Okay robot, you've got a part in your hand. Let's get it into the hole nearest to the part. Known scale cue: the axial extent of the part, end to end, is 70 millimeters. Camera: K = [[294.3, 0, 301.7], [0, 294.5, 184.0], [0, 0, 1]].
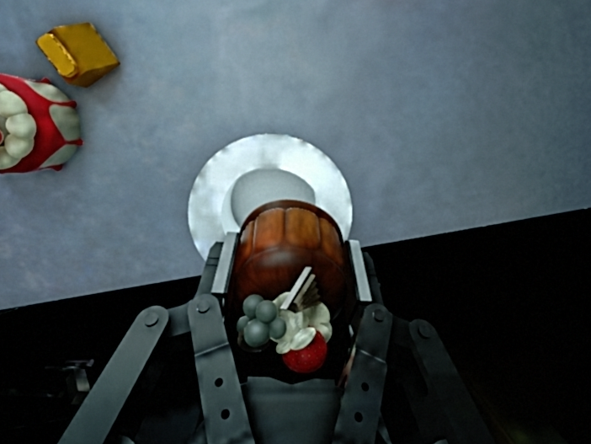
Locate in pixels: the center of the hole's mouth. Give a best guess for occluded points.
(271, 217)

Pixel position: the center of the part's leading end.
(290, 245)

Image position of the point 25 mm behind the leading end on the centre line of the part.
(289, 272)

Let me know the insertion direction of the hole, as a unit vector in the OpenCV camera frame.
[-0.07, -0.18, 0.98]

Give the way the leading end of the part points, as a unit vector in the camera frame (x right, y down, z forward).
[-0.01, -0.38, 0.92]

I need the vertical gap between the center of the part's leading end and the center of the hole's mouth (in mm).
18.2

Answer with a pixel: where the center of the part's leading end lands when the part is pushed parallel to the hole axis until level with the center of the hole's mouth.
(289, 234)

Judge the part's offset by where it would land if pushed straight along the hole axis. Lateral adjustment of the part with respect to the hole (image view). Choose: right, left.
Left

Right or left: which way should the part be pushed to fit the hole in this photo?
It should be pushed to the left.

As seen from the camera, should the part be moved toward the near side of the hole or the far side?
near

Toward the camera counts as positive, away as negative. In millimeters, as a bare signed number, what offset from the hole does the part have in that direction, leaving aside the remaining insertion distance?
-12.1

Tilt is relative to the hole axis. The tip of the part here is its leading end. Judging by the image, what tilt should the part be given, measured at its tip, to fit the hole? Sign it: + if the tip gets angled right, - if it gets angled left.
-3°

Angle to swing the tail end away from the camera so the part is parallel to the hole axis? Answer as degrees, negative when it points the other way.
-12

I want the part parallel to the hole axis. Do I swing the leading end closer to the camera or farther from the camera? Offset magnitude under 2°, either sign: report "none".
Farther

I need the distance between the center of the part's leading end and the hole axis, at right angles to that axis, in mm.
17.2
